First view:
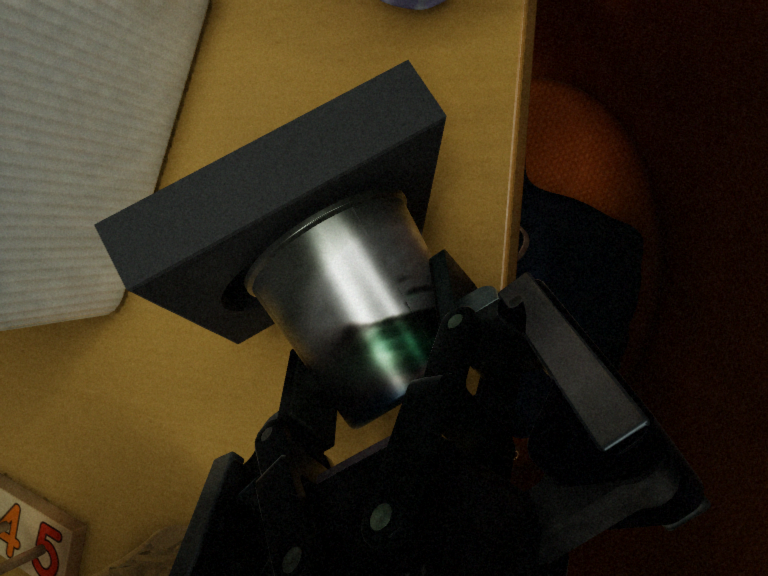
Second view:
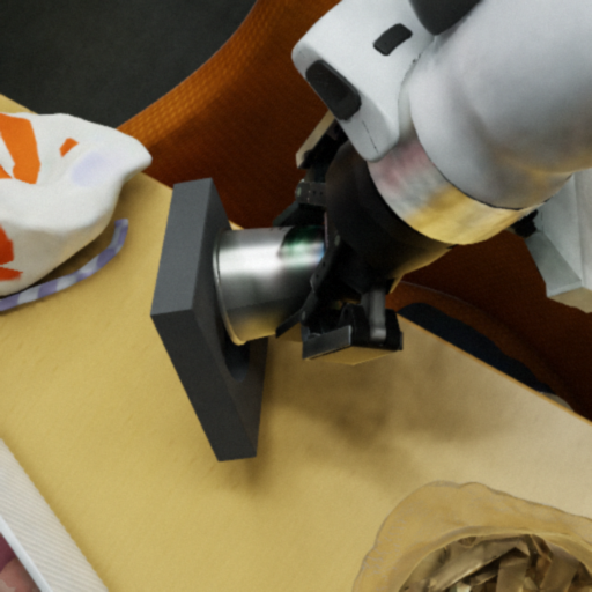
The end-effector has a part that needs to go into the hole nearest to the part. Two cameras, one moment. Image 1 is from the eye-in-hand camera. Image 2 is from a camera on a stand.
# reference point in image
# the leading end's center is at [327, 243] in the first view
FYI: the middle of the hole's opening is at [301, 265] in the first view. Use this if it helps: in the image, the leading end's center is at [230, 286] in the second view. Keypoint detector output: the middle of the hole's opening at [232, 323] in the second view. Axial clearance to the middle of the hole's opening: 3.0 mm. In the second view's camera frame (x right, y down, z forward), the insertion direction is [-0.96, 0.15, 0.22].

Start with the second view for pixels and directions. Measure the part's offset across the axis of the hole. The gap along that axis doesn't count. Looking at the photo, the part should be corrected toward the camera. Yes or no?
No

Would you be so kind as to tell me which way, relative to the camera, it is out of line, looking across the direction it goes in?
Toward the camera

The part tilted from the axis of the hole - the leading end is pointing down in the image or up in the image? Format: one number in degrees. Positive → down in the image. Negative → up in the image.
-0.1

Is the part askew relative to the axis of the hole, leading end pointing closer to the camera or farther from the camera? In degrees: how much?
1.0° closer

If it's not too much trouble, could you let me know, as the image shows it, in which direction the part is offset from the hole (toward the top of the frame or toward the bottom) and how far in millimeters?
Toward the top of the frame, 21 mm
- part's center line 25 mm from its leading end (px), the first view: [361, 299]
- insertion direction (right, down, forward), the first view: [-0.51, -0.84, 0.19]
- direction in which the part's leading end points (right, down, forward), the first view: [-0.52, -0.83, 0.18]
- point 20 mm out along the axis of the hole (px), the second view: [265, 318]
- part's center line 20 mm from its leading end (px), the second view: [264, 281]
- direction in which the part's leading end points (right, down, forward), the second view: [-0.97, 0.15, 0.21]
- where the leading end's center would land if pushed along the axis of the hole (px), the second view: [225, 287]
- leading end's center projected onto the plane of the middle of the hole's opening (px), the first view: [323, 237]

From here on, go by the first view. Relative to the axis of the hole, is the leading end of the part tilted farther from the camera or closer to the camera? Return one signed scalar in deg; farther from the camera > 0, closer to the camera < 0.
-0.8
